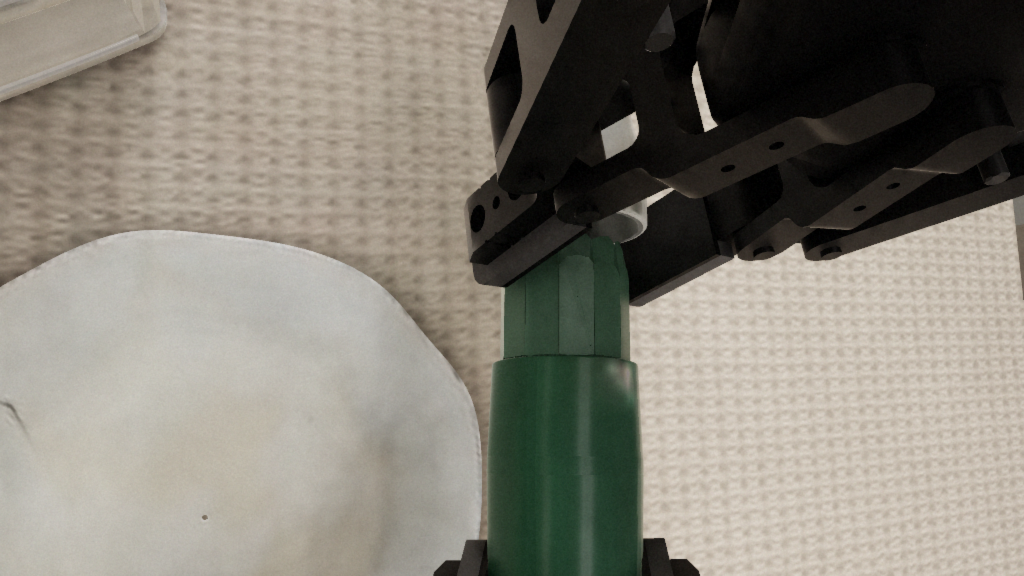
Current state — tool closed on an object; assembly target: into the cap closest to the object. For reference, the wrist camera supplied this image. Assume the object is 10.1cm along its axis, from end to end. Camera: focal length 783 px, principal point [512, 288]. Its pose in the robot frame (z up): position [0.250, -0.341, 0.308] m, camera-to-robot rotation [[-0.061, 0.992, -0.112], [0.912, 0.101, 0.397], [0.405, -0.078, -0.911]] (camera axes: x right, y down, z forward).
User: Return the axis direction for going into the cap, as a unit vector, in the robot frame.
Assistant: [-0.99, 0.00, -0.12]
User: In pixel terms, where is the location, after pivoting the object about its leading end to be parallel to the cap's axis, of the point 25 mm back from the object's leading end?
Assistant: [564, 340]
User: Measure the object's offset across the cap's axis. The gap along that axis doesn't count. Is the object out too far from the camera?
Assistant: Yes
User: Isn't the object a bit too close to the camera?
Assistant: No
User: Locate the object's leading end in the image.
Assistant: [564, 246]
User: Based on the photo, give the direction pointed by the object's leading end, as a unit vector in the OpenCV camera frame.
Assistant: [0.01, -0.98, 0.22]
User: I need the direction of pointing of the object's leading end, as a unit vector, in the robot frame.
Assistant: [-0.99, 0.00, -0.12]
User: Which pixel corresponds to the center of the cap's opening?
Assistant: [571, 229]
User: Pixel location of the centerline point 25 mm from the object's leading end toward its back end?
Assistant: [564, 340]
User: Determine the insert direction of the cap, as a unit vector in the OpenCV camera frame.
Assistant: [0.01, -0.98, 0.22]
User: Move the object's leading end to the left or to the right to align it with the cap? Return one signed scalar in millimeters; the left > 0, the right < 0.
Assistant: -1.9
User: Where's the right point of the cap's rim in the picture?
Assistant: [639, 228]
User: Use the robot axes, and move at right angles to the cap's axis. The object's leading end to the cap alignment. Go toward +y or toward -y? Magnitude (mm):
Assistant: 0.2 mm -y
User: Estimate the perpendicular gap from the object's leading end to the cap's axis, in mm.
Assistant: 4.4
